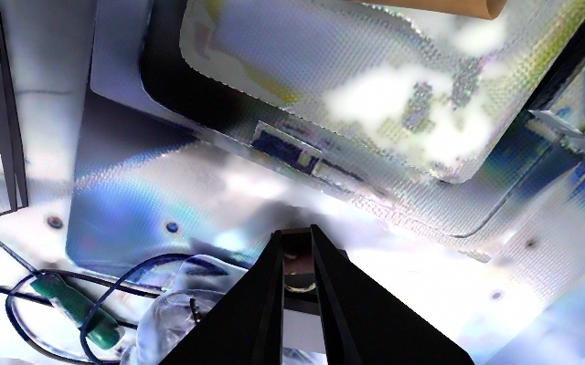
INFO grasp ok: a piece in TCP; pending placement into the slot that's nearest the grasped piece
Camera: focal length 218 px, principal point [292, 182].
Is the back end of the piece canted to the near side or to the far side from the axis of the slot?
Near side
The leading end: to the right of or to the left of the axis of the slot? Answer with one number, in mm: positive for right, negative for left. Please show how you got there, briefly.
Leading end at [300, 291], slot at [299, 295]
Gap along the axis ≈ 3.0 mm
Pushed straight in, it lands at [299, 295]
Its miss has a component of 0.1 px right
Scale that way ≈ 1.72 px/mm
Offset = 0.1 / 1.72 = 0.1 mm
Answer: 0.1
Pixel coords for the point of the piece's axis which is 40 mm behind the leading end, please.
[296, 240]
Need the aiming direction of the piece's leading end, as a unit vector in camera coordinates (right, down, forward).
[0.07, 0.88, 0.47]
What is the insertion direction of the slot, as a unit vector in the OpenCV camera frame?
[-0.29, 0.90, 0.32]
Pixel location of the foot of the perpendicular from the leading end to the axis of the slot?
[300, 291]
